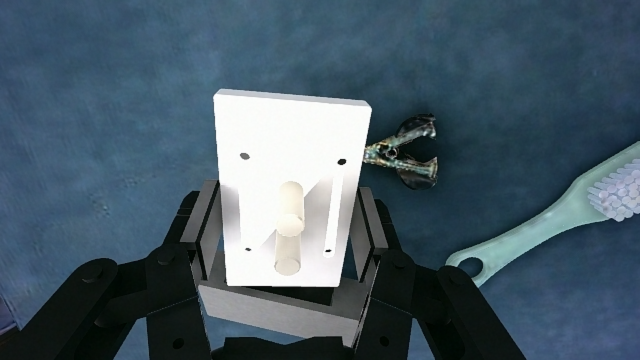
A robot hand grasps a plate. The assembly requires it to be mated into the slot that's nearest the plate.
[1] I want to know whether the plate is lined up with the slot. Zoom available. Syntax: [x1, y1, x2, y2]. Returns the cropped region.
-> [110, 10, 460, 360]
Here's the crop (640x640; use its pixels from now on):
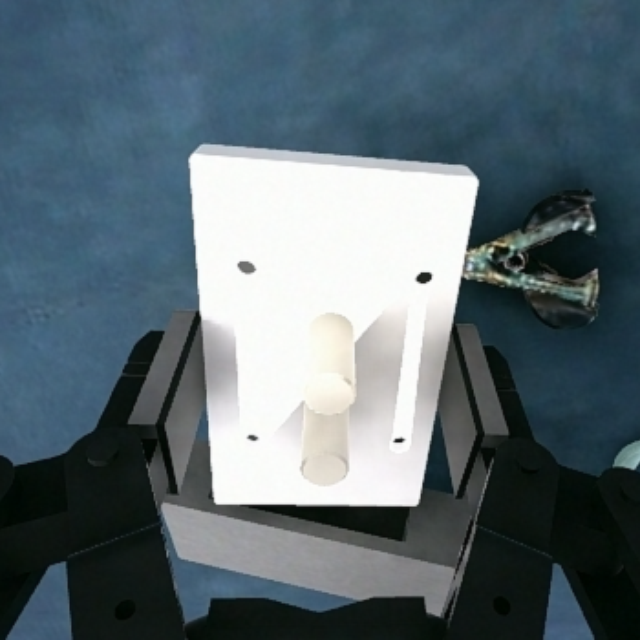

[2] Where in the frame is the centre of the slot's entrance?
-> (310, 501)

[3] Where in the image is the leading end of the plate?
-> (319, 492)

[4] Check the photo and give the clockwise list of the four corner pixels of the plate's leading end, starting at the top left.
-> (220, 477), (414, 480), (418, 506), (213, 505)

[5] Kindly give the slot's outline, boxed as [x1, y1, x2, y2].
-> [206, 464, 411, 542]

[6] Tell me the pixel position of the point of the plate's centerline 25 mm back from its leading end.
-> (322, 427)

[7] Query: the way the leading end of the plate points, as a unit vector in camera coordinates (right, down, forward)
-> [-0.10, 0.87, 0.48]

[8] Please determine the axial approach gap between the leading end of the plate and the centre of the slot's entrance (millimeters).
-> 5.6

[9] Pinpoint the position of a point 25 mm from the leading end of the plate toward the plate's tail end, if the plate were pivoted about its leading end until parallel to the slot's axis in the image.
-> (320, 443)

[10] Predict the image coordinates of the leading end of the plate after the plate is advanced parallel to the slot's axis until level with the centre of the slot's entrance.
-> (318, 501)

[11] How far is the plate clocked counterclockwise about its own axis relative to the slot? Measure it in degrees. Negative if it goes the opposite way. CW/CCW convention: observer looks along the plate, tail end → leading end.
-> 13.4

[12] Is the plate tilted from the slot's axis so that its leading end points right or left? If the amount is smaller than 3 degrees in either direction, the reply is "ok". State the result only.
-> ok

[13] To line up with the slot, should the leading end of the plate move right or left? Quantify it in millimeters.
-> 2.4 mm left

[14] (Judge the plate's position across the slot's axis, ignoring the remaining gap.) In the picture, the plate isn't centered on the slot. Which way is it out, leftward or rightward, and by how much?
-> Rightward, 2.4 mm

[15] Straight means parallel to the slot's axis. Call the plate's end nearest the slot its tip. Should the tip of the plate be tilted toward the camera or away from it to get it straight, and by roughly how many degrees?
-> Away from the camera, 12.9°

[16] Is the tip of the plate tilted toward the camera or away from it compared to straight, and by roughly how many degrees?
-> Toward the camera, 12.9°
